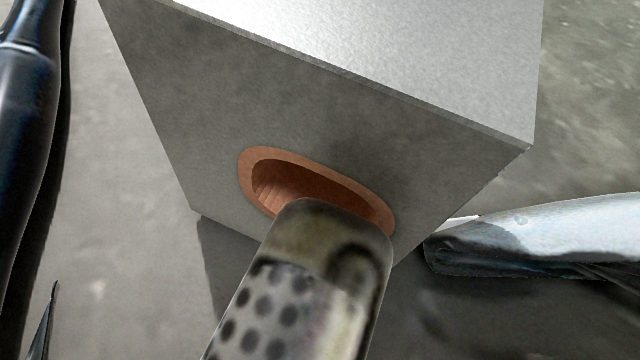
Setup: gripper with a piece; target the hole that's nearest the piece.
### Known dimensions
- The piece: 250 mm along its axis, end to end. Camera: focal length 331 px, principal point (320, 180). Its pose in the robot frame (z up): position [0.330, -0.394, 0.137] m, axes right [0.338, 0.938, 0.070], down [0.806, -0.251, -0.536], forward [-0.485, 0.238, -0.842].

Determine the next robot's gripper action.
Move the piece 9.7 mm to the left. Then slide it straight in.
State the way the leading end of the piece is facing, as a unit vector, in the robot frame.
[-0.74, 0.67, -0.01]
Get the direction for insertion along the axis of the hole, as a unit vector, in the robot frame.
[-0.74, 0.68, 0.00]
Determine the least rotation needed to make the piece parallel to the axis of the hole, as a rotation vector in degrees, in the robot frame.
[0, 0, 0]
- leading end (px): (338, 227)
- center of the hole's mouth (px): (310, 206)
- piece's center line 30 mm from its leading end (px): (293, 332)
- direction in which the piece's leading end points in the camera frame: [0.38, -0.76, 0.52]
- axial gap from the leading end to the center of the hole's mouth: 1.8 mm
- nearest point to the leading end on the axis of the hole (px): (308, 211)
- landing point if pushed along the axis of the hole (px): (340, 221)
